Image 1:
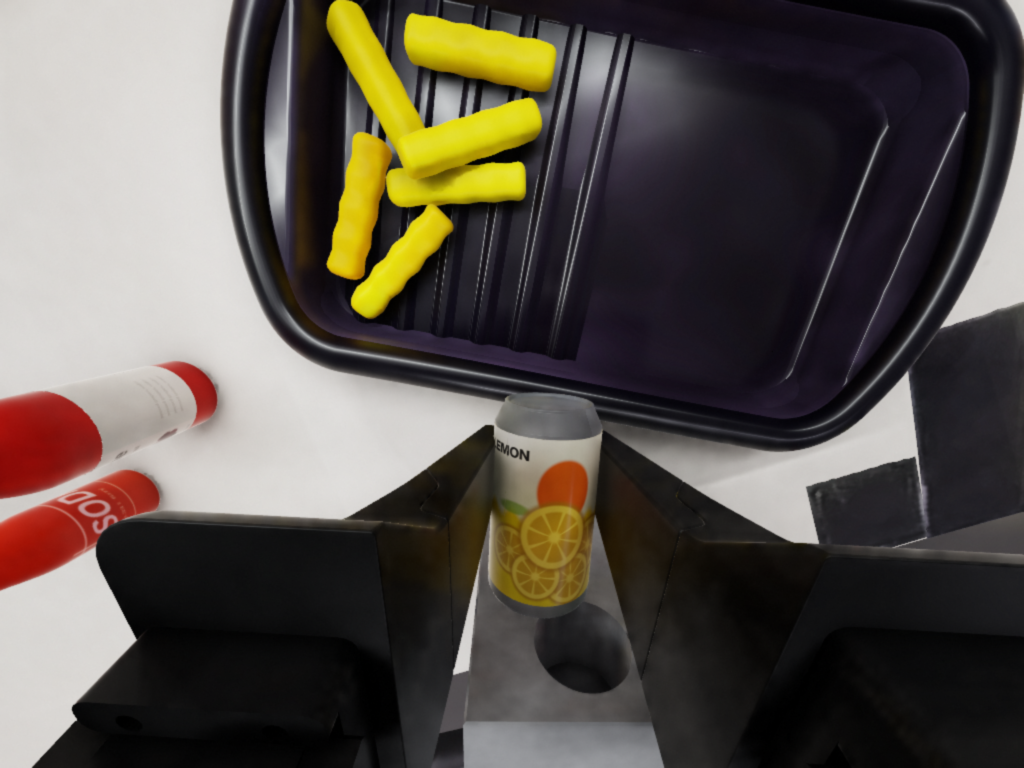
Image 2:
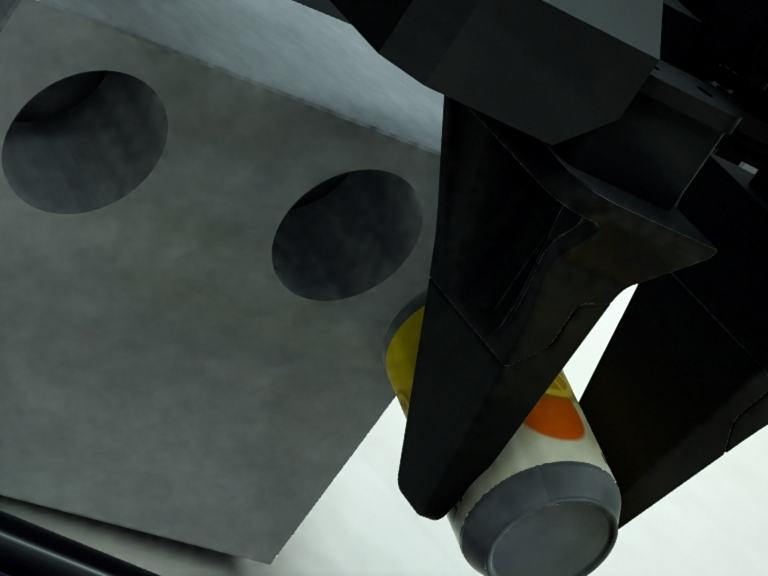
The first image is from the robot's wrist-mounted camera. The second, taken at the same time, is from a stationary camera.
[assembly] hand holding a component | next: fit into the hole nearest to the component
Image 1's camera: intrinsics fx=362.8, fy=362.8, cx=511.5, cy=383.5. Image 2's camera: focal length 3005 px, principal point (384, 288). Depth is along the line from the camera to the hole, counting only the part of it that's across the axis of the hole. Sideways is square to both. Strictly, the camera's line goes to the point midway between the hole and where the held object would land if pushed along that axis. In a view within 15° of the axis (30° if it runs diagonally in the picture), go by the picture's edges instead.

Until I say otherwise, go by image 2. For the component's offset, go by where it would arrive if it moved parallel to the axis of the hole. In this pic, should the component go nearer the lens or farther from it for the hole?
Nearer
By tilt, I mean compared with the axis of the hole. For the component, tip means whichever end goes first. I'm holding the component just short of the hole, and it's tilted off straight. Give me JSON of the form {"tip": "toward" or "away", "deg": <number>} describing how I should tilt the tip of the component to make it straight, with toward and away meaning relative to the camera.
{"tip": "away", "deg": 2}
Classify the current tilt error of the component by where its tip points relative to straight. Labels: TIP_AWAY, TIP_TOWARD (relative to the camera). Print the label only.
TIP_TOWARD
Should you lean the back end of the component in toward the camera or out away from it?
toward
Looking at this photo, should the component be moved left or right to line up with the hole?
It should be moved left.
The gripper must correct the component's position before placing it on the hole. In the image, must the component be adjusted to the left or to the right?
To the left
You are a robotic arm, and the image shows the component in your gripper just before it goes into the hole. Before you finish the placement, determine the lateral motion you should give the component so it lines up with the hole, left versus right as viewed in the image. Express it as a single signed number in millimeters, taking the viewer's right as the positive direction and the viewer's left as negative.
-7 mm
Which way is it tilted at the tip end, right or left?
right
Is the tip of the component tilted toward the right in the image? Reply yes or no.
yes
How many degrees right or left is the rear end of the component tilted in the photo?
6° left.
